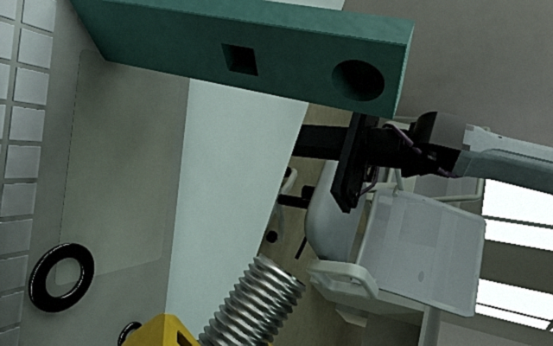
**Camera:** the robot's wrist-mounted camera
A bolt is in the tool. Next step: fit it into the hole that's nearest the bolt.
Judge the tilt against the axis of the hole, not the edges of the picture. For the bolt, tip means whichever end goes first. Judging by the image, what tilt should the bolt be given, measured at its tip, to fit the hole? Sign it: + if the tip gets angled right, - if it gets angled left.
-13°
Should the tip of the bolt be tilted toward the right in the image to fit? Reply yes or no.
no
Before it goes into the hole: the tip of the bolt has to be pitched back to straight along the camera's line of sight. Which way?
Away from the lens
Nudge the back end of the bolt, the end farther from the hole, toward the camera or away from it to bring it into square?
Toward the camera
